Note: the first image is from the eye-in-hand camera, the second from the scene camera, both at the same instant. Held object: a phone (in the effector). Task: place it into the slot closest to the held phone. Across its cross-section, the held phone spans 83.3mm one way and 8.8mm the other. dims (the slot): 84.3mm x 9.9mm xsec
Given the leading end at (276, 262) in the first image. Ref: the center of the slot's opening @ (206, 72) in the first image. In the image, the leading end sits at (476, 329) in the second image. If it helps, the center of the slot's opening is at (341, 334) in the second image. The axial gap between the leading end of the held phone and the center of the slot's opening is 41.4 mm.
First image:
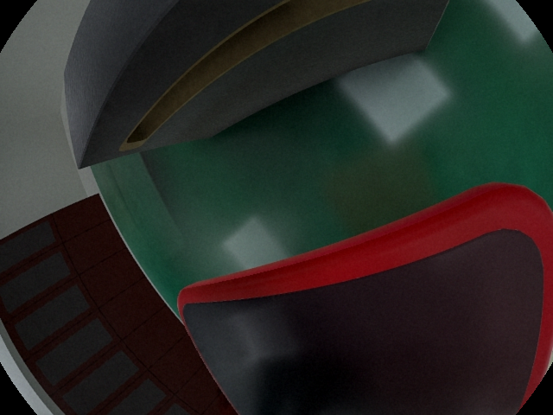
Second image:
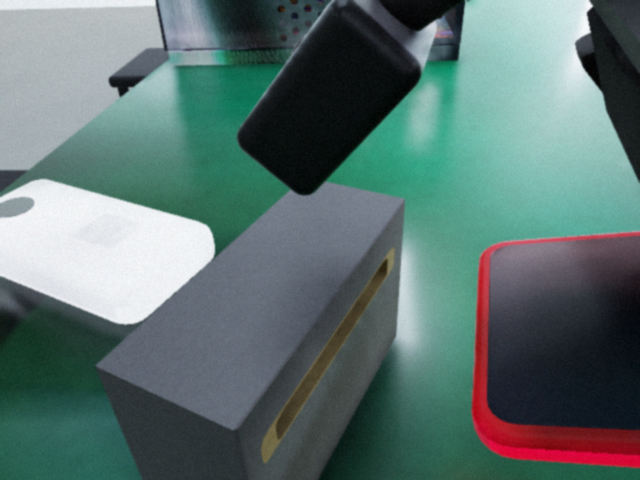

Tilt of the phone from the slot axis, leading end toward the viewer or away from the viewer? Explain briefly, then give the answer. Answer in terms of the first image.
Leading end at (276, 262)
30 mm back along its center line: (331, 389)
If it were straight, that would be at (319, 362)
The difference has a component of 32.9 px toward the viewer
At about 3.45 px/mm, that's 32.9 / 3.45 = 9.5 mm
Its tail end leans asin(9.5 / 30) = 18° that way, so its leading end points away from the viewer
Answer: away

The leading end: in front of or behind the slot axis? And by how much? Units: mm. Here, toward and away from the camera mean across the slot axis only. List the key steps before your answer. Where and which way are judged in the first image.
The first image: leading end at (276, 262), slot at (206, 72)
The second image: leading end at (476, 329), slot at (341, 334)
Let g be the gap along the axis, d the offset away from the first image's camera, and s the offset to the right in the first image
s ≈ -0.2 mm
In the first image it looks 29.7 mm out along the axis: 0.88 g + 0.47 d = 29.7
In the second image it looks -14.6 mm across the axis (down is positive): 0.99 d - 0.17 s = -14.6
Solving: g = 41.6 mm, d = -14.8 mm
Answer: in front, 14.8 mm

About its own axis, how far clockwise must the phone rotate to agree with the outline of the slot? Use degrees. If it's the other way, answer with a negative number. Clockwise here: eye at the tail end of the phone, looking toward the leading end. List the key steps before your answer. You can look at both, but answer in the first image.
Across its leading end, its midline runs from (184, 285) to (507, 171)
Matched to the slot, that would run from (181, 287) to (503, 172)
So it's rolled about 2° anticlockwise
Answer: +2
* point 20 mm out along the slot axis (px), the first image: (233, 148)
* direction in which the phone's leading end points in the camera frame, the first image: [-0.37, -0.92, 0.12]
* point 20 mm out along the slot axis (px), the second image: (397, 353)
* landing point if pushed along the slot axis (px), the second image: (352, 292)
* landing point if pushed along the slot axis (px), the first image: (194, 38)

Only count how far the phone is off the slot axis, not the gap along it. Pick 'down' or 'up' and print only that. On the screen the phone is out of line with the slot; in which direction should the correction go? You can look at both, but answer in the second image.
down

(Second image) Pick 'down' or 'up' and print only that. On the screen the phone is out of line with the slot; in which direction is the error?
up
